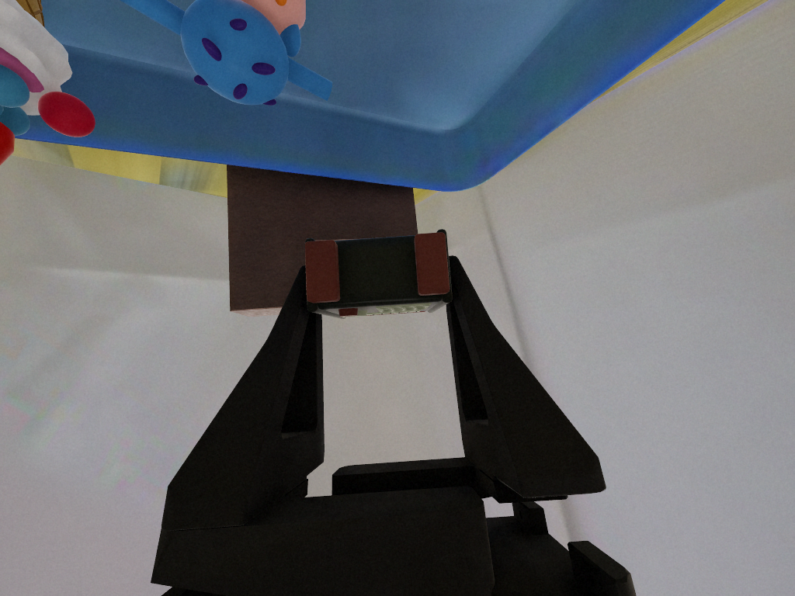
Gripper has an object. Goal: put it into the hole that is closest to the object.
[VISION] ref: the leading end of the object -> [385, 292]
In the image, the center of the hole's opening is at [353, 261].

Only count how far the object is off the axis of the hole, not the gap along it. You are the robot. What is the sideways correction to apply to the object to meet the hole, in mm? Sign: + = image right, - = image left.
-16.7 mm
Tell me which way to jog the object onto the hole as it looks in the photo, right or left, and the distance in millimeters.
Left, 16.7 millimeters
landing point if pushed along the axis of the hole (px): [381, 297]
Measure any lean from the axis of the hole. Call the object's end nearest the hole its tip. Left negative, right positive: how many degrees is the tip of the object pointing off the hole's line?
11°
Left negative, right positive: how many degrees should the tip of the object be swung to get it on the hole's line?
-11°
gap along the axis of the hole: 20.2 mm
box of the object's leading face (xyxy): [339, 266, 432, 318]
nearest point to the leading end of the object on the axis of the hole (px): [354, 251]
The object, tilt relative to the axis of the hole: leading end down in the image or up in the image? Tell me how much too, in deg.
up, 2°
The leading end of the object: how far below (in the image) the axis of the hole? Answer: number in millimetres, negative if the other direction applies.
21.1
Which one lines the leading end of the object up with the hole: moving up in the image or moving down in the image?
up
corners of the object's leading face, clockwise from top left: [339, 272], [429, 266], [432, 312], [341, 318]
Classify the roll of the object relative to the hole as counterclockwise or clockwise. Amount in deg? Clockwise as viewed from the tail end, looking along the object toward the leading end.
clockwise, 1°
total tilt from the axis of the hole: 11°
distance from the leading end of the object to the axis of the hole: 27.0 mm
